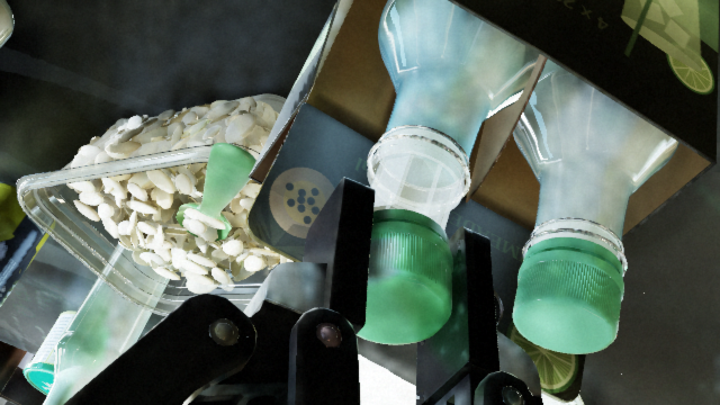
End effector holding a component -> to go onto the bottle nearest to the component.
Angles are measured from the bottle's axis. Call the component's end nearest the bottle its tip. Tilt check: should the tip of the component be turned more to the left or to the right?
right
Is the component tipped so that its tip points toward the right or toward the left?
Its tip points toward the left.
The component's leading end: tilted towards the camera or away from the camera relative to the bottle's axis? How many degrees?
Away, 10°
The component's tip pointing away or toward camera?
away
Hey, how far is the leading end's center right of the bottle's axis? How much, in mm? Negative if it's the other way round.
0.4
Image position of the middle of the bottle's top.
(399, 228)
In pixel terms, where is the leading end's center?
(395, 246)
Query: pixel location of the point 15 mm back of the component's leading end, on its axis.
(393, 297)
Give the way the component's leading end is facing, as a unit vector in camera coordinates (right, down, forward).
[0.06, -0.69, 0.72]
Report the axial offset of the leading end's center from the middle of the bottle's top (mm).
5.5 mm
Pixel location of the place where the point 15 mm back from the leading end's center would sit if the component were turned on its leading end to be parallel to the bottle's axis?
(377, 300)
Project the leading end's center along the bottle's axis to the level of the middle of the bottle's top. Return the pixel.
(401, 227)
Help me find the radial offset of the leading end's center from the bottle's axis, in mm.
0.7 mm
